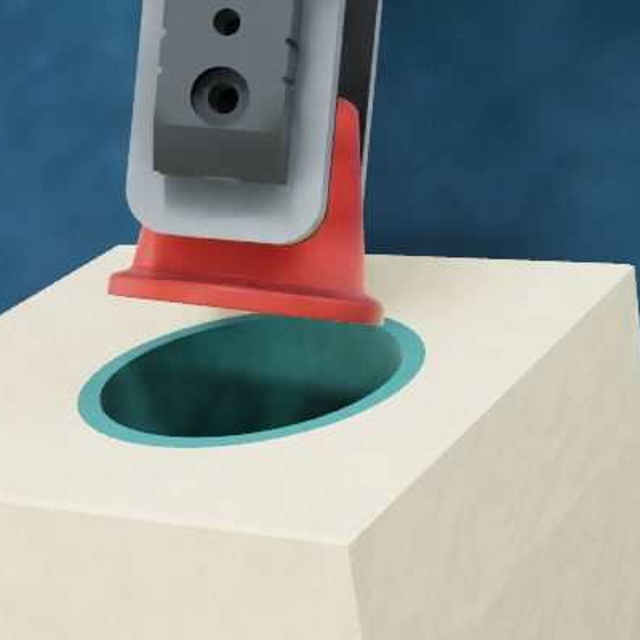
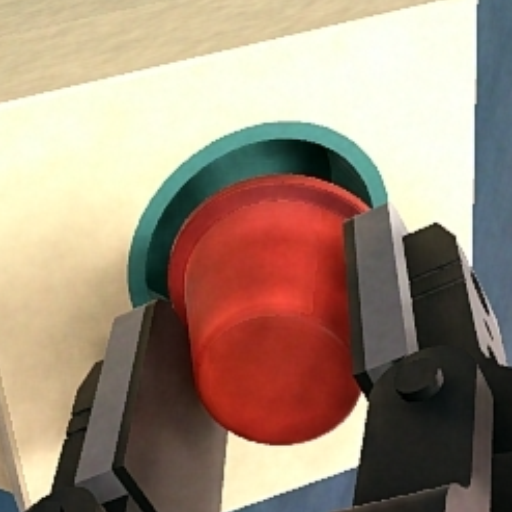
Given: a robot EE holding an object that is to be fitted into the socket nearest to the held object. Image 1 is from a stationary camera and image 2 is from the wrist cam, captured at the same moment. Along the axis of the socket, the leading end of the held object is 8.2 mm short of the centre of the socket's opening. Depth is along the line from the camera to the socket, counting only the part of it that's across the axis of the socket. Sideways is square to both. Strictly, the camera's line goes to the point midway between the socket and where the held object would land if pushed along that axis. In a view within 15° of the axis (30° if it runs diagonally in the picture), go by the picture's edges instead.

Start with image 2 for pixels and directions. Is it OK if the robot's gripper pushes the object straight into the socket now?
No. Swing the object's rear end 20.2° right and 14.4° away from the camera, pivoting on its leading end. Then push it straight in.
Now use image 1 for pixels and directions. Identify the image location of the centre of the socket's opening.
(251, 372)
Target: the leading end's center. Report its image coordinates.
(245, 310)
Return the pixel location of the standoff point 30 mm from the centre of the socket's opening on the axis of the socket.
(211, 138)
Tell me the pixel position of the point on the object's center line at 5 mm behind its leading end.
(250, 269)
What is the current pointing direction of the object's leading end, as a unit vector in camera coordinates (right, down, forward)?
[-0.11, 0.99, -0.01]
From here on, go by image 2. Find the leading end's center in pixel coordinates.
(283, 276)
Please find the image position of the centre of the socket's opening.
(263, 251)
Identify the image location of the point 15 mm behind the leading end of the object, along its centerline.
(281, 333)
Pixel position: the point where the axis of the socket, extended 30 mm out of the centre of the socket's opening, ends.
(349, 360)
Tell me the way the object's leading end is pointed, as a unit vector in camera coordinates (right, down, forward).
[0.02, -0.50, 0.87]
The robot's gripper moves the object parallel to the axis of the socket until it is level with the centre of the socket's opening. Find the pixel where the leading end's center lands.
(262, 248)
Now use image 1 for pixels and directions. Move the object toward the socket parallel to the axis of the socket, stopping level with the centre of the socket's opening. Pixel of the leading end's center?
(255, 372)
